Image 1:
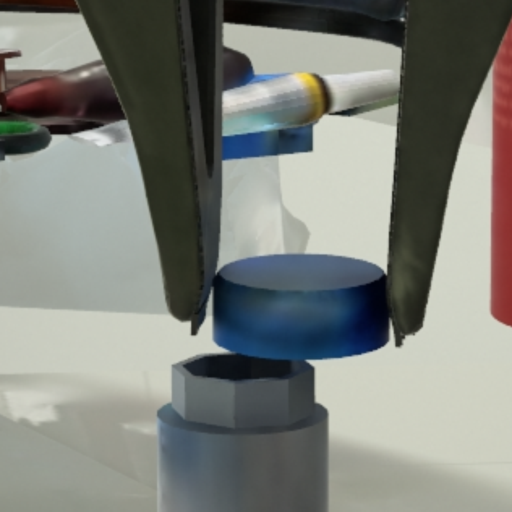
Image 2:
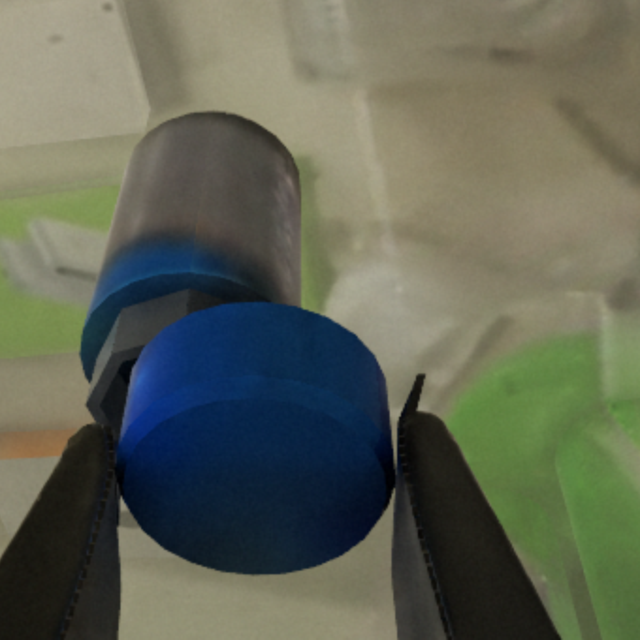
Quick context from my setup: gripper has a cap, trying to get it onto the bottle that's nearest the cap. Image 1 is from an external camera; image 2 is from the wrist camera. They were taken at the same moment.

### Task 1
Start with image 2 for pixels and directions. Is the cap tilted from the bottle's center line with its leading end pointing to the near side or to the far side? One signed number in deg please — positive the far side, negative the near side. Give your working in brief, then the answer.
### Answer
If it were straight, the cap would be seen about 49° from end-on
It's seen about 50° from end-on
Its rear end leans 50 - 49 = 1° to the far side, so its leading end points to the near side
Answer: -1

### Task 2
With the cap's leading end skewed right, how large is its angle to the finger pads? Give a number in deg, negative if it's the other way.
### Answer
0

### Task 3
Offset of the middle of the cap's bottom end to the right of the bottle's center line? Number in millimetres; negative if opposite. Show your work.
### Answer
Leading end at (258, 398), bottle at (183, 410)
Gap along the axis ≈ 3.1 mm
Pushed straight on, it lands at (259, 373)
Its miss has a component of 72.2 px right
Scale that way ≈ 9.58 px/mm
Offset = 72.2 / 9.58 = 7.5 mm
Answer: 7.5

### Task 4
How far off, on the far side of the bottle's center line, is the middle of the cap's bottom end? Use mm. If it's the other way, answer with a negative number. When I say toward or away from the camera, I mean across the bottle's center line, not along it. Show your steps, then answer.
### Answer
Image 2: leading end at (258, 398), bottle at (183, 410)
Image 1: leading end at (301, 337), bottle at (242, 365)
Let g be the gap along the axis, d the offset away from image 2's camera, and s the offset to the right in image 2
s ≈ 7.5 mm
In image 2 it looks -1.8 mm out along the axis: 0.77 g + 0.64 d - 0.03 s = -1.8
In image 1 it looks 4.1 mm out along the axis: 0.97 g - 0.23 d - 0.04 s = 4.1
Solving: g = 3.1 mm, d = -6.2 mm
Answer: -6.2
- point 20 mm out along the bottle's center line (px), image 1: (242, 229)
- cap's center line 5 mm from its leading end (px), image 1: (301, 304)
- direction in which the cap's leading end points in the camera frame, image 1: [-0.01, 0.98, 0.19]
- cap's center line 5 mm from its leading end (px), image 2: (256, 443)
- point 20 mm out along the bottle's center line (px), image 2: (158, 607)
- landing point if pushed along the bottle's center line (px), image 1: (301, 358)
